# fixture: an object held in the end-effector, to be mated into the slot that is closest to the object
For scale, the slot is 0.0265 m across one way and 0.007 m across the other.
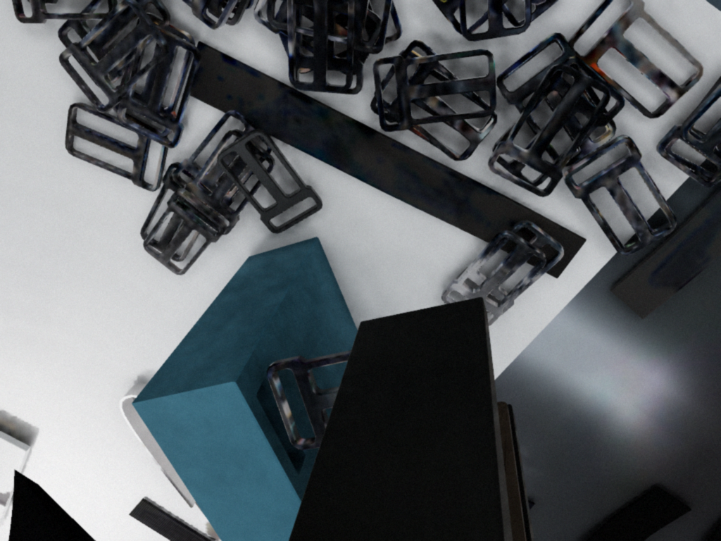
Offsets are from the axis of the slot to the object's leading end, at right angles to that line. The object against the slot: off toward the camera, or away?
toward the camera

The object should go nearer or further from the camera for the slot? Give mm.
Further, 11 mm.

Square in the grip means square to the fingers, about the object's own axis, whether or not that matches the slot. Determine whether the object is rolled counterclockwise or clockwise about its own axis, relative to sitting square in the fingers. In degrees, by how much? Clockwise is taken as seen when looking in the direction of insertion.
15° clockwise

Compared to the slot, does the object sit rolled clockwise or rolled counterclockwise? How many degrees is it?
14° clockwise

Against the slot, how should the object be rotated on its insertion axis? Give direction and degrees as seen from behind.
Anticlockwise 14°

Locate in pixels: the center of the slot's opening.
(282, 427)

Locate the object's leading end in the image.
(280, 407)

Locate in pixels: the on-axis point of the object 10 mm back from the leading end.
(319, 400)

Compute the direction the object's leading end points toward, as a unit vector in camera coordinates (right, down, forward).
[-0.92, 0.25, 0.29]

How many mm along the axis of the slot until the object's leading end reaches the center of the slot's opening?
6 mm

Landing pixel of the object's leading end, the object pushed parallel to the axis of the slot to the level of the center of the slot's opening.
(257, 412)
